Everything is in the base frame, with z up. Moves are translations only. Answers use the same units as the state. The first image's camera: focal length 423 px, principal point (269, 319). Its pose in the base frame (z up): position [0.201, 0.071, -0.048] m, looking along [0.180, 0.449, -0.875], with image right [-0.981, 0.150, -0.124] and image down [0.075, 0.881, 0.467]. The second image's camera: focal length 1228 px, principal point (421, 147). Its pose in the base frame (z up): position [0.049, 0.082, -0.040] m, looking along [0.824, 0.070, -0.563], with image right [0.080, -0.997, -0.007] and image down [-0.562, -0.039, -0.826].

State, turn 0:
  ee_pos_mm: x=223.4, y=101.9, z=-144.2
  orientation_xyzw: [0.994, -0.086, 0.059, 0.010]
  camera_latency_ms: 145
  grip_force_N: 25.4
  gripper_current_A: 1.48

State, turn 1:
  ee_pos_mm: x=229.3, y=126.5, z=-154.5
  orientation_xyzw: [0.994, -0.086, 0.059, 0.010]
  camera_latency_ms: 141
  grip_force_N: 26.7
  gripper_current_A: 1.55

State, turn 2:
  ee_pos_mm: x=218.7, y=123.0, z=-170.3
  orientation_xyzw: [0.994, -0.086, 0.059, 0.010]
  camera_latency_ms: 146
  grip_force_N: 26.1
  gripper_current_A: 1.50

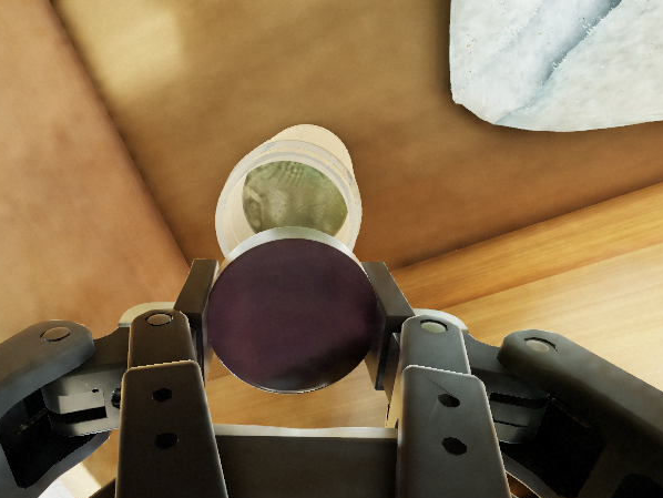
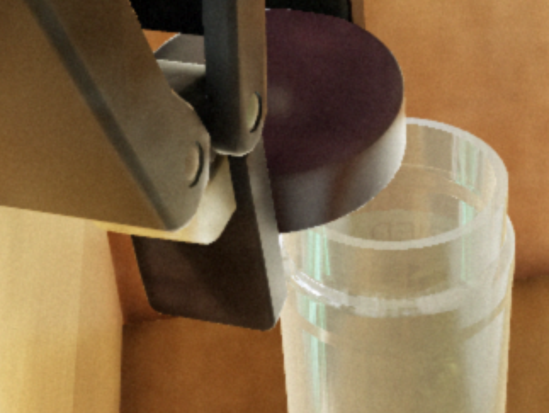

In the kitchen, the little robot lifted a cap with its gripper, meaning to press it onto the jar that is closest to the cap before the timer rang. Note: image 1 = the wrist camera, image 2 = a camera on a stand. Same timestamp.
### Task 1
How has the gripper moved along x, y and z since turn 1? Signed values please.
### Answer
x=-10.6, y=-3.5, z=-15.8
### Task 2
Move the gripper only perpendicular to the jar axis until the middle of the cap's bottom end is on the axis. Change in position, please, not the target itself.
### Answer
x=-0.7, y=-20.1, z=0.0
